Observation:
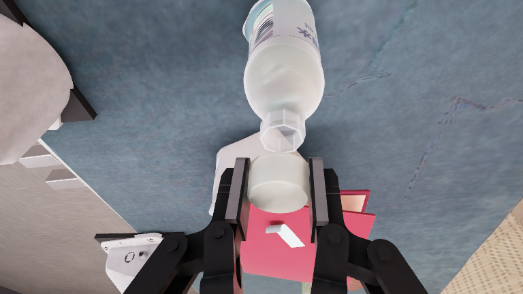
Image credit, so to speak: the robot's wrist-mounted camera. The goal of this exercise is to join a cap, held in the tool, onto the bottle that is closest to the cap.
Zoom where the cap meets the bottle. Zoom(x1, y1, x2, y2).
zoom(210, 90, 330, 210)
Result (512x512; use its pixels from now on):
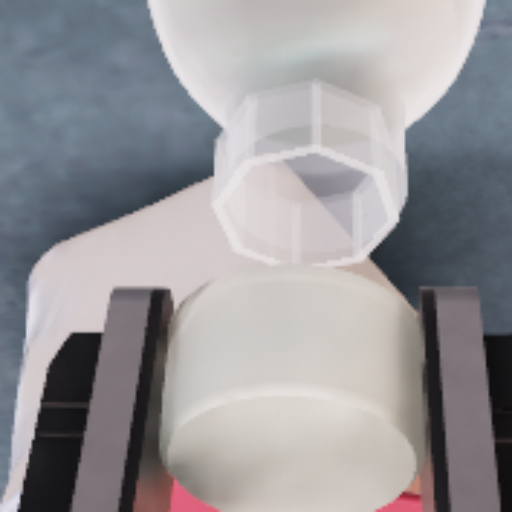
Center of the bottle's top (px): [305, 213]
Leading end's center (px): [293, 345]
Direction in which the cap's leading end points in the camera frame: [0.06, -0.76, 0.65]
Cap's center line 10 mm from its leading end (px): [292, 413]
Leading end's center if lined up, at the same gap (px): [304, 361]
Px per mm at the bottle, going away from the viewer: 4.9
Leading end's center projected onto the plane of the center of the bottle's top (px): [295, 196]
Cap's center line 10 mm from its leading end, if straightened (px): [293, 412]
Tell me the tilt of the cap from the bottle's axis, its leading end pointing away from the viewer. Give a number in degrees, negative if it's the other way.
-2
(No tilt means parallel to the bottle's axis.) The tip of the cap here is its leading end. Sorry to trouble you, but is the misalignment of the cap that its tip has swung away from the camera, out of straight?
No
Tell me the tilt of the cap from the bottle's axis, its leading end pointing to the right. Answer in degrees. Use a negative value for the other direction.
1
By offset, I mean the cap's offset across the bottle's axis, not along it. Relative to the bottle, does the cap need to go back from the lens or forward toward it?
Back from the lens, 3.3 mm.
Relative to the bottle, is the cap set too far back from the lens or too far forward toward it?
Too far forward toward the lens, 3.3 mm.
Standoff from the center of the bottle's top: 25.8 mm
